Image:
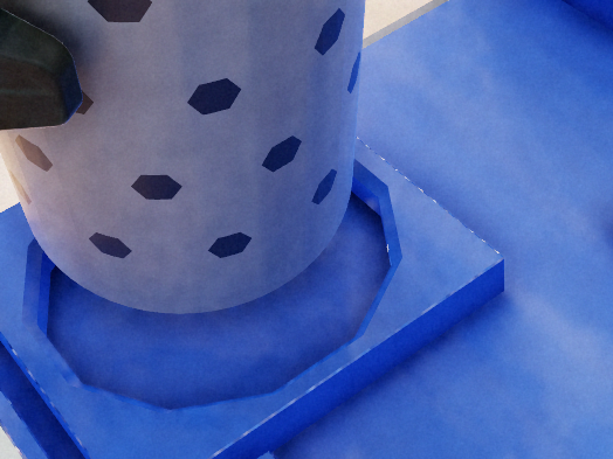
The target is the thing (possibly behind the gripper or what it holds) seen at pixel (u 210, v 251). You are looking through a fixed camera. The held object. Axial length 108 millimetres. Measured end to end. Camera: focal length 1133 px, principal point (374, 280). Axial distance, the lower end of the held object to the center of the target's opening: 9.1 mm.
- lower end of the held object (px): (189, 168)
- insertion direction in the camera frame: [0.10, 0.65, 0.76]
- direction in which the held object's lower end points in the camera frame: [-0.06, 0.48, 0.88]
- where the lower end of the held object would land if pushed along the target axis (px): (199, 204)
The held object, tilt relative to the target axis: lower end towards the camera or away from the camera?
away
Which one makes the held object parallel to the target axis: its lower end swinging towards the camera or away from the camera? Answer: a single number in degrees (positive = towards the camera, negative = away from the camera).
+13.9
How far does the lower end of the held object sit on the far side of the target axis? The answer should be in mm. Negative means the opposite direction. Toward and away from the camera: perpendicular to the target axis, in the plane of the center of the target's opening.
+12.3
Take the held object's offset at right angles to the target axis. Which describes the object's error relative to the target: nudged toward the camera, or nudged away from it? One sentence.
It's nudged away from the camera.
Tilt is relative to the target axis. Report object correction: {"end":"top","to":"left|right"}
{"end":"top","to":"left"}
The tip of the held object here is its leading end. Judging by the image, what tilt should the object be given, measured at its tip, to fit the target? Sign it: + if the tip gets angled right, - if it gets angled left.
4.8°
